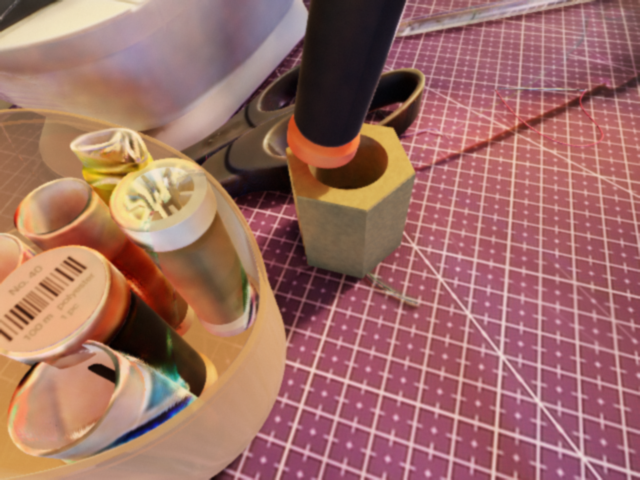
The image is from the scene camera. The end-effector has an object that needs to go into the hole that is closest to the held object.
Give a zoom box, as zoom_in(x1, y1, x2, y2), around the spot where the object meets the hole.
zoom_in(170, 0, 430, 260)
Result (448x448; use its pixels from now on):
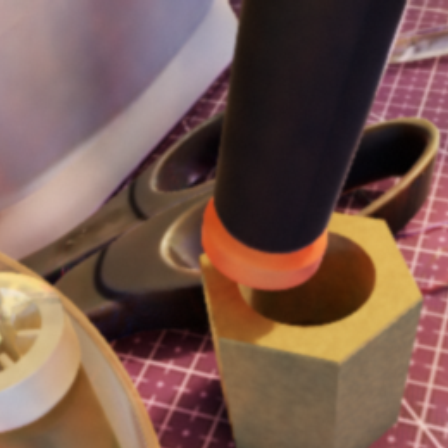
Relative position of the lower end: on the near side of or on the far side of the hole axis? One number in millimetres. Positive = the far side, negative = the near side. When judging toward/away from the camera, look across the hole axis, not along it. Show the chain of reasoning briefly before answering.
Lower end at [261, 244], hole at [306, 275]
Gap along the axis ≈ 6.7 mm
Pushed straight in, it lands at [264, 276]
Its miss has a component of 0.7 px to the far side
Scale that way ≈ 4.36 px/mm
Offset = 0.7 / 4.36 = 0.2 mm
Answer: 0.2
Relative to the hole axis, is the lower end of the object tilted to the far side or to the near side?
Far side
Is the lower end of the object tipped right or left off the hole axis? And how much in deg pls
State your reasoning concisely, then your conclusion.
Lower end at [261, 244]
30 mm back along its center line: [310, 54]
If it were straight, that would be at [247, 42]
The difference has a component of 62.7 px right
At about 8.68 px/mm, that's 62.7 / 8.68 = 7.2 mm
Its tail end leans asin(7.2 / 30) = 14° that way, so its lower end points left
Answer: Left, 14°
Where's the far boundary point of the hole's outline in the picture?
[303, 229]
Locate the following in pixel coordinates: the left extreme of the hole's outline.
[237, 278]
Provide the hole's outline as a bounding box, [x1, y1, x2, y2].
[237, 229, 375, 326]
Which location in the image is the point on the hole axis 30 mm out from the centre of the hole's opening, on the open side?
[306, 95]
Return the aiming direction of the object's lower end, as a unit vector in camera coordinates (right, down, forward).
[-0.18, 0.51, 0.84]
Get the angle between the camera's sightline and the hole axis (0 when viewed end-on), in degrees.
46°
